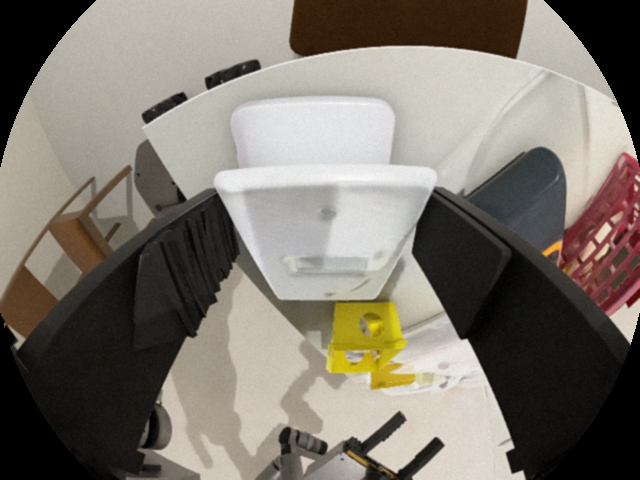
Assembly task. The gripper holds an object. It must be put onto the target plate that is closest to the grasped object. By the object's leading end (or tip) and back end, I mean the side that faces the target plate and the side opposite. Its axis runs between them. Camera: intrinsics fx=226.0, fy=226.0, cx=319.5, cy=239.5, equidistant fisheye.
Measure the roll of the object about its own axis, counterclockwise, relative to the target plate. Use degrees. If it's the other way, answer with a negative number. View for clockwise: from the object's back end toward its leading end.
0
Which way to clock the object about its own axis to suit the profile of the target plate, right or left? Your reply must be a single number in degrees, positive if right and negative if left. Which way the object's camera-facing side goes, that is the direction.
0
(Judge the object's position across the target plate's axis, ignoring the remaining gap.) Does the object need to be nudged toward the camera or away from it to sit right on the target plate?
Toward it
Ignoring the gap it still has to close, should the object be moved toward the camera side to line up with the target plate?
Yes
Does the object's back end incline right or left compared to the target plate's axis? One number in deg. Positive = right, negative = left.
1
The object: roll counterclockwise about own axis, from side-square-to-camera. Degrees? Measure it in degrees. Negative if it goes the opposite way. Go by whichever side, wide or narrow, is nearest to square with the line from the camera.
0
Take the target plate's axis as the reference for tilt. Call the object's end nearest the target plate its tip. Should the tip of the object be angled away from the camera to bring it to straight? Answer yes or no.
yes
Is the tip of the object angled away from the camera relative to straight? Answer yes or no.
no
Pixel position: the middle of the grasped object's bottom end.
[326, 255]
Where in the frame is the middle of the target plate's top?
[315, 217]
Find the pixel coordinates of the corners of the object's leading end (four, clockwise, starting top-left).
[211, 168], [440, 165], [377, 293], [276, 294]
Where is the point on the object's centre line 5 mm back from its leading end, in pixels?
[327, 265]
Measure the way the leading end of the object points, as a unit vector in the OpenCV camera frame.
[0.00, -0.84, 0.55]
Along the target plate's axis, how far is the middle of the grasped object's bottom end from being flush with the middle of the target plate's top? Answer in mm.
16.7 mm
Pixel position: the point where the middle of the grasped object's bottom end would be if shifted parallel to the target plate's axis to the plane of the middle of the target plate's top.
[326, 232]
